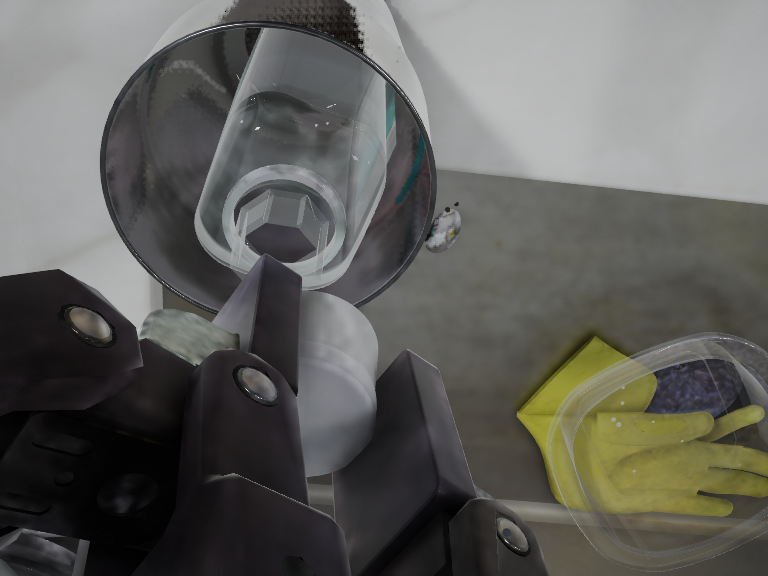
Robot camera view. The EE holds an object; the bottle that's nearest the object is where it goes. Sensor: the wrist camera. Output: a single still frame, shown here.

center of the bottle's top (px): [277, 258]
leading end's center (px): [309, 347]
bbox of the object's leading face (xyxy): [240, 289, 378, 400]
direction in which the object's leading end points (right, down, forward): [0.02, -0.54, 0.84]
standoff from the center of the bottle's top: 20.4 mm
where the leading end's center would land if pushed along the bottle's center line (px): [316, 281]
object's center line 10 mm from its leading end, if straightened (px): [304, 385]
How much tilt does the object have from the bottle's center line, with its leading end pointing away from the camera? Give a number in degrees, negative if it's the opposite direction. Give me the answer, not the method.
0
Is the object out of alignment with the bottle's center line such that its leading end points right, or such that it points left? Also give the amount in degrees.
right, 1 degree
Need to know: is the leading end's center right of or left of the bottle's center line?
right
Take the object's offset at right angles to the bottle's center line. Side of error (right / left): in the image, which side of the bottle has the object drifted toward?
Right
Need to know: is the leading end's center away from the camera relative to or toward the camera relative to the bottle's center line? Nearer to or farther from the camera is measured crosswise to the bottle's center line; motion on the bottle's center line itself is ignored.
away
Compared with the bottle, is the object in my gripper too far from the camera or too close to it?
It's too far from the camera.
